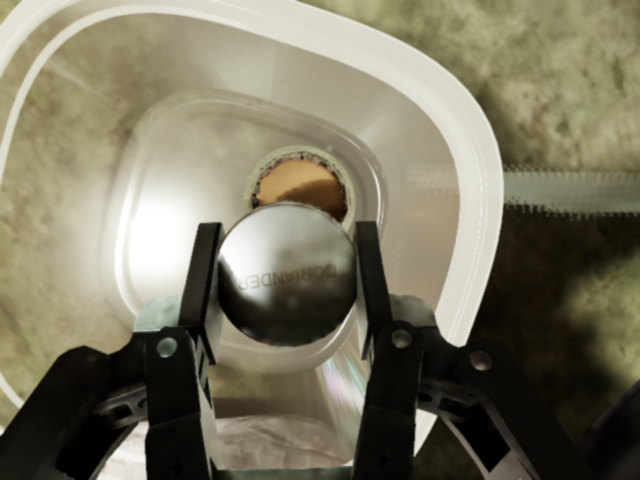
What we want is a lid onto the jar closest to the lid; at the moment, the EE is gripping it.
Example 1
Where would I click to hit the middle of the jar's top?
x=299, y=206
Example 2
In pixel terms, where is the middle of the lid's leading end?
x=288, y=269
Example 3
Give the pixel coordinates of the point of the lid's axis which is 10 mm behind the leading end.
x=287, y=274
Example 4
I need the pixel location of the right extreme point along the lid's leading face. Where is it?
x=356, y=268
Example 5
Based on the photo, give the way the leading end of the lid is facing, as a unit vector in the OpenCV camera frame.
[-0.03, -0.09, 1.00]
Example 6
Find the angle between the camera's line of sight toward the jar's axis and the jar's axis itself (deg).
5°
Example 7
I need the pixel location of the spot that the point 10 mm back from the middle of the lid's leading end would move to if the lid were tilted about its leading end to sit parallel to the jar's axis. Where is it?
x=287, y=276
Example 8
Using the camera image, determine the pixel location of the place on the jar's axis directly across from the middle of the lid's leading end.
x=298, y=208
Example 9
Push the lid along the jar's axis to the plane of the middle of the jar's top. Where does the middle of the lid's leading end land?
x=289, y=263
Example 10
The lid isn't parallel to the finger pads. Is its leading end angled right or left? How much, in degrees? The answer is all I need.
0°
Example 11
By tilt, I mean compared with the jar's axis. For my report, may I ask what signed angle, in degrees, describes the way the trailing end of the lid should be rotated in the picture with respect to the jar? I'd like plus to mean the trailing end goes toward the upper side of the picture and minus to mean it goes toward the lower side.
-4°
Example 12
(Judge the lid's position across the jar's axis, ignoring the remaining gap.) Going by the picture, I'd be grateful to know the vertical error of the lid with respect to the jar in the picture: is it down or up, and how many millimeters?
Down, 20 mm
